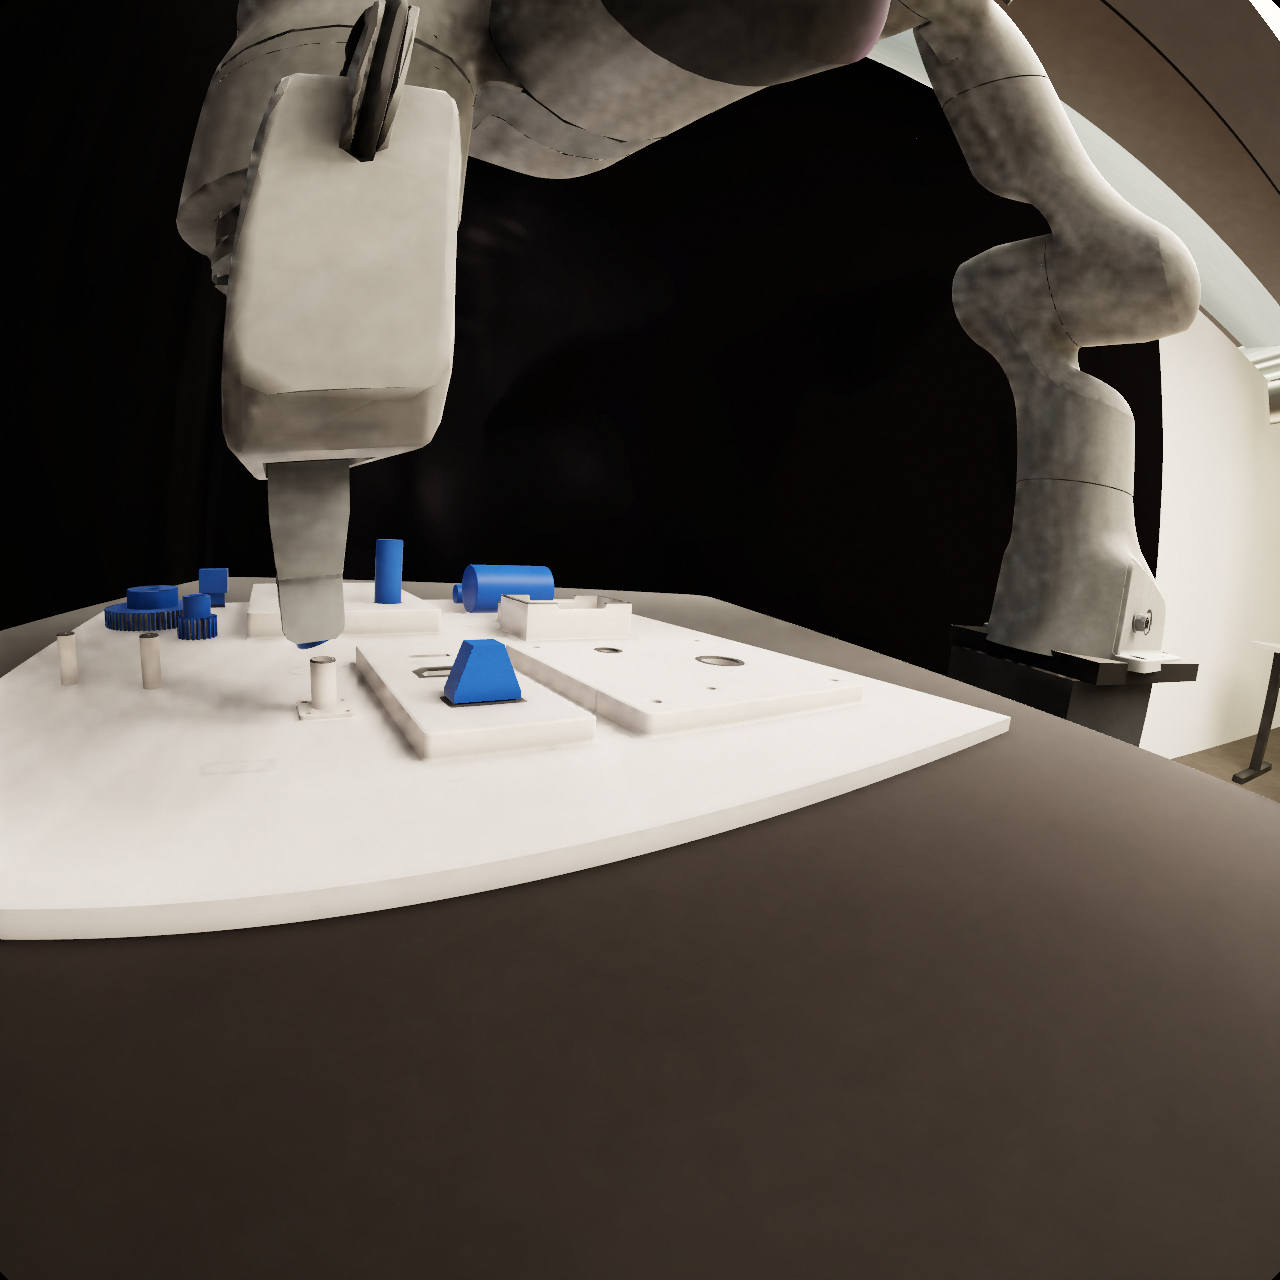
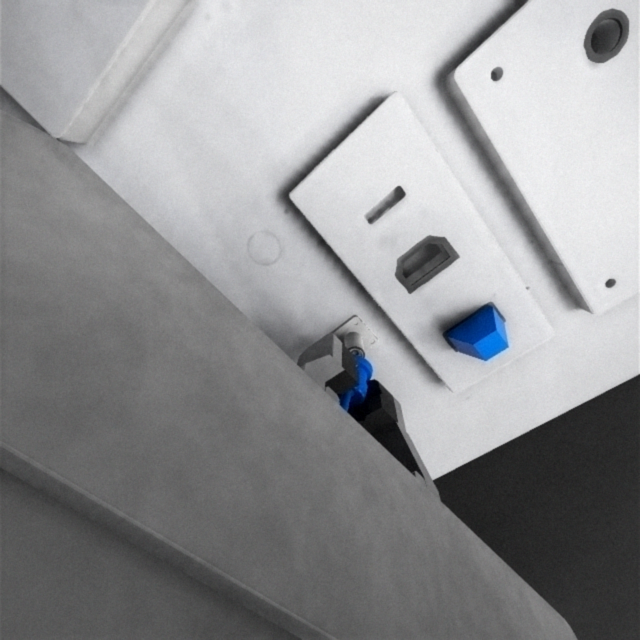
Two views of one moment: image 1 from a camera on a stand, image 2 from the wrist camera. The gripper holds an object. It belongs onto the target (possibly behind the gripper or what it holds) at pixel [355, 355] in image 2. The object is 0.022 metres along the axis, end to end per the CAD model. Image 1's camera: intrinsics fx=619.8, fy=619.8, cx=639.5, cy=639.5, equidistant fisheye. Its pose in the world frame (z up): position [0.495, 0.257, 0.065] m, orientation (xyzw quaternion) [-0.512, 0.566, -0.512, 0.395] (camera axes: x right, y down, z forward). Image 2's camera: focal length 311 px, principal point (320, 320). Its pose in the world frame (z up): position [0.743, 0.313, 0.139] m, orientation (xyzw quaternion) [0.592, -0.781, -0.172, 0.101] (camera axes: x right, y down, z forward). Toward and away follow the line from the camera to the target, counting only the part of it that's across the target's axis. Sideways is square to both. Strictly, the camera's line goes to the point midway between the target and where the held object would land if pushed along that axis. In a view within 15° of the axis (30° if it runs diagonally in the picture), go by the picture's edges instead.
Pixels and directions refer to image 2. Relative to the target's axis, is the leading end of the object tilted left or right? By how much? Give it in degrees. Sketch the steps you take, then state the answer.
Leading end at (355, 366)
20 mm back along its center line: (343, 406)
If it were straight, that would be at (358, 397)
The difference has a component of 16.3 px left
At about 2.84 px/mm, that's 16.3 / 2.84 = 5.7 mm
Its tail end leans asin(5.7 / 20) = 17° that way, so its leading end points right
Answer: Right, 17°
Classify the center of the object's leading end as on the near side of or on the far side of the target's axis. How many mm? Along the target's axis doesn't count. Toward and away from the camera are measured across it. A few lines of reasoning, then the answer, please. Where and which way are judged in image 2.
Image 2: leading end at (355, 366), target at (355, 355)
Image 1: leading end at (318, 639), target at (322, 658)
Let g be the gap along the axis, d the offset away from image 2's camera, and s the offset to the right in image 2
s ≈ -0.5 mm
In image 2 it looks 4.4 mm out along the axis: 0.49 g + 0.87 d = 4.4
In image 1 it looks 6.0 mm out along the axis: 0.98 g - 0.19 d - 0.1 s = 6.0
Solving: g = 6.4 mm, d = 1.5 mm
Answer: Far side, 1.5 mm
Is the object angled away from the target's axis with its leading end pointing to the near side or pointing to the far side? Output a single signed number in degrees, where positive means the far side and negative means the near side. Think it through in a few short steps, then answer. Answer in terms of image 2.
Leading end at (355, 366)
20 mm back along its center line: (343, 406)
If it were straight, that would be at (358, 397)
The difference has a component of 11.0 px to the far side
At about 2.33 px/mm, that's 11.0 / 2.33 = 4.7 mm
Its tail end leans asin(4.7 / 20) = 14° that way, so its leading end points to the near side
Answer: -14
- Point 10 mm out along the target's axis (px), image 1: (322, 626)
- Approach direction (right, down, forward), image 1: [-0.08, 0.98, 0.16]
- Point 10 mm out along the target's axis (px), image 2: (356, 368)
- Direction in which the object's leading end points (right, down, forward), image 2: [0.30, -0.61, 0.74]
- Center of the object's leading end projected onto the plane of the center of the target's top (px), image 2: (354, 358)
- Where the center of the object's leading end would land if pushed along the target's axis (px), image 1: (319, 659)
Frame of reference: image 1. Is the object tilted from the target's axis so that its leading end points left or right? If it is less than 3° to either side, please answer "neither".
Right
